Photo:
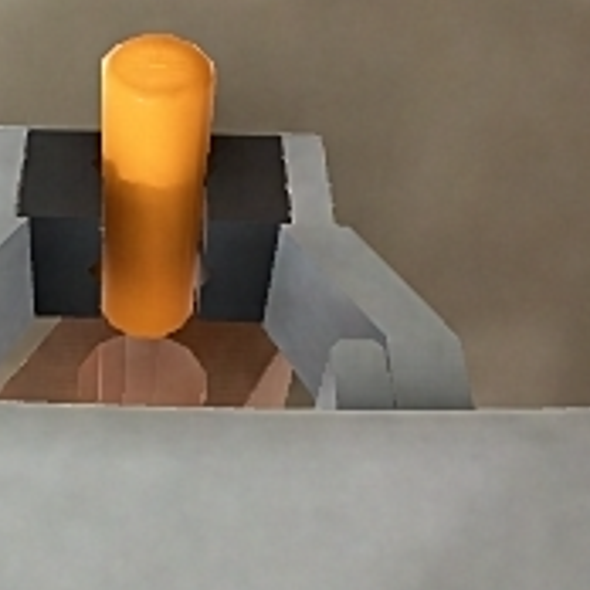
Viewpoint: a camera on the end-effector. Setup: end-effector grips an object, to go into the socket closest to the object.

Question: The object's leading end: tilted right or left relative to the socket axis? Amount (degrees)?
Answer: 0 degrees

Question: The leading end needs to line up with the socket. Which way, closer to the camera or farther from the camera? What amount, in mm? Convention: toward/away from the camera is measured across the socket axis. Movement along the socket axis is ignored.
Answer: closer, 9 mm

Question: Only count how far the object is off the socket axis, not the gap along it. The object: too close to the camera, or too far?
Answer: Too far
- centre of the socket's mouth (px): [142, 383]
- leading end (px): [146, 306]
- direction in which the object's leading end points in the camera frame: [0.03, 0.69, 0.72]
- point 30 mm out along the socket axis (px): [152, 236]
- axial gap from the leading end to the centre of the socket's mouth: 6 mm
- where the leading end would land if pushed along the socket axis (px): [144, 334]
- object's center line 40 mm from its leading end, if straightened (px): [160, 82]
